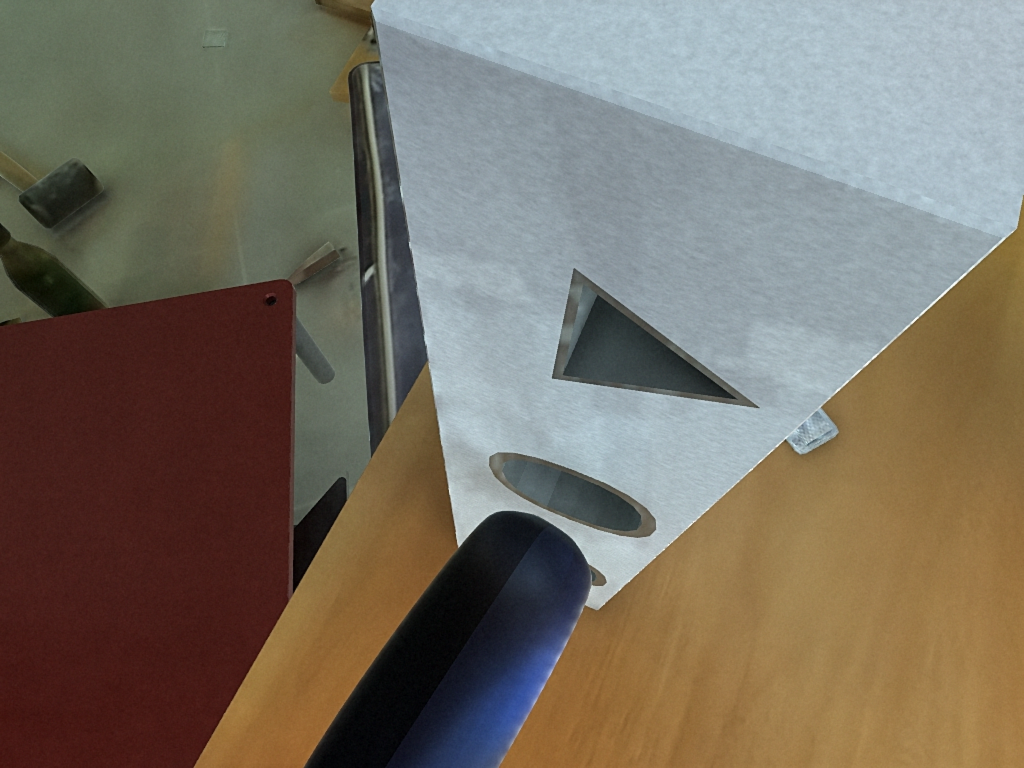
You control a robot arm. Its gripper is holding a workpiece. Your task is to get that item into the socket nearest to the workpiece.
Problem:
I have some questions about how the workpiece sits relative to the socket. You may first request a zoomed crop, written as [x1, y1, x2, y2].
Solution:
[300, 288, 780, 768]
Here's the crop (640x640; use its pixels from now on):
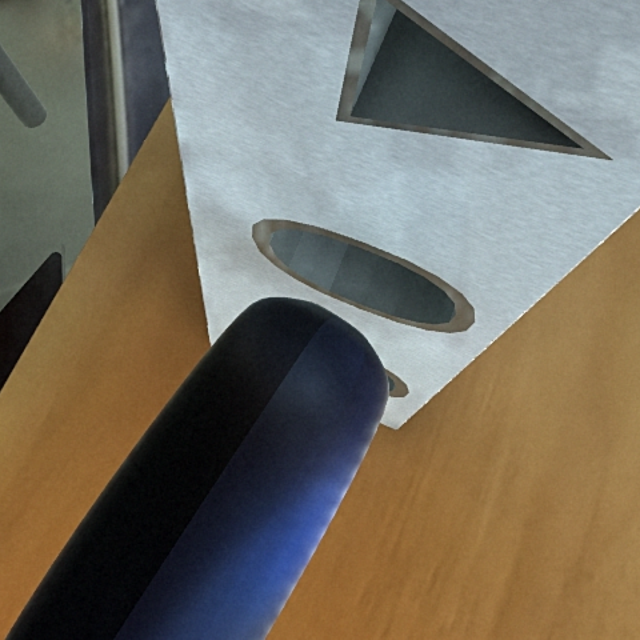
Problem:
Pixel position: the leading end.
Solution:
x=336, y=322
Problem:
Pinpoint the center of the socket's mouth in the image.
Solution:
x=360, y=278
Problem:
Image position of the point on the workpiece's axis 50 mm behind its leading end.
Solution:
x=159, y=604
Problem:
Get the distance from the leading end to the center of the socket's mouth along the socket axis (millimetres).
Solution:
9.8 mm
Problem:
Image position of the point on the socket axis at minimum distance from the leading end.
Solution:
x=339, y=331
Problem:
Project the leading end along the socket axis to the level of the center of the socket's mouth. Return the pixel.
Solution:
x=358, y=268
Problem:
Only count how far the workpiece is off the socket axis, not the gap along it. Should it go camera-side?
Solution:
No.
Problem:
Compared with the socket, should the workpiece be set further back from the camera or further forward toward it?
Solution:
Further back
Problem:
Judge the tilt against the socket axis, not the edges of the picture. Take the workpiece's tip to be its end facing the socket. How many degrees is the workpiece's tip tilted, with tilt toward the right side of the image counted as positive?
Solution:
10°
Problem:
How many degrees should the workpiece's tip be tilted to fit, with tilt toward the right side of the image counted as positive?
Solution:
-10°
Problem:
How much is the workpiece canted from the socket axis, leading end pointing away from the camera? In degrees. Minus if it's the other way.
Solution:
-2
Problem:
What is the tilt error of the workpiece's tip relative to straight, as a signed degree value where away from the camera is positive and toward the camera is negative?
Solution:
-2°
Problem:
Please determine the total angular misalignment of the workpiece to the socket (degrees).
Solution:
10 degrees
